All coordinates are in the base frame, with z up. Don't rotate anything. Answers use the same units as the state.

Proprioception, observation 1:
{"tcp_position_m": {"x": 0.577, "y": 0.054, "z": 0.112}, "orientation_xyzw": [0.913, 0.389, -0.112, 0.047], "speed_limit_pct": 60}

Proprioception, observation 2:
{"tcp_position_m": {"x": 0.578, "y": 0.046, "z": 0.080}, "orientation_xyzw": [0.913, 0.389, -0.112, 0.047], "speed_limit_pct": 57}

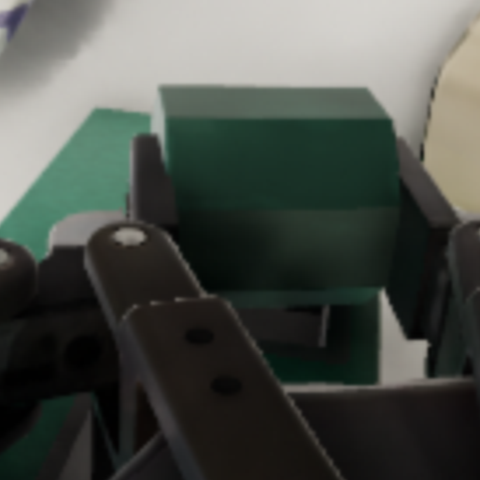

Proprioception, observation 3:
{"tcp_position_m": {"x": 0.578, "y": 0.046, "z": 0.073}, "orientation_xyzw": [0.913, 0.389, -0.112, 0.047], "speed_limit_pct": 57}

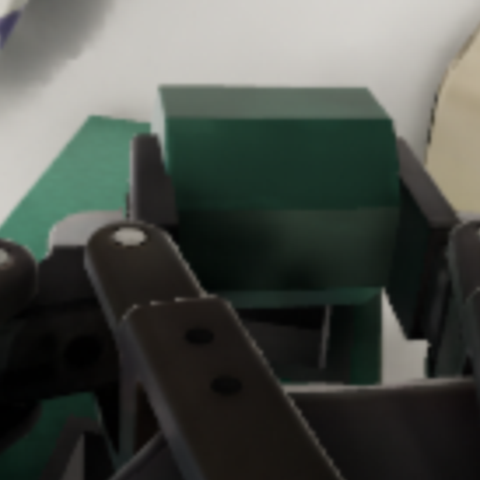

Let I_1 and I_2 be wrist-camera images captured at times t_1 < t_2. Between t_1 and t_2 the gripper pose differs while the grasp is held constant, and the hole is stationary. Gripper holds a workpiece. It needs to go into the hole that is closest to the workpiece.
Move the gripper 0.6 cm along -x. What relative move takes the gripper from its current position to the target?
{"x": -0.006, "y": 0.000, "z": 0.000}
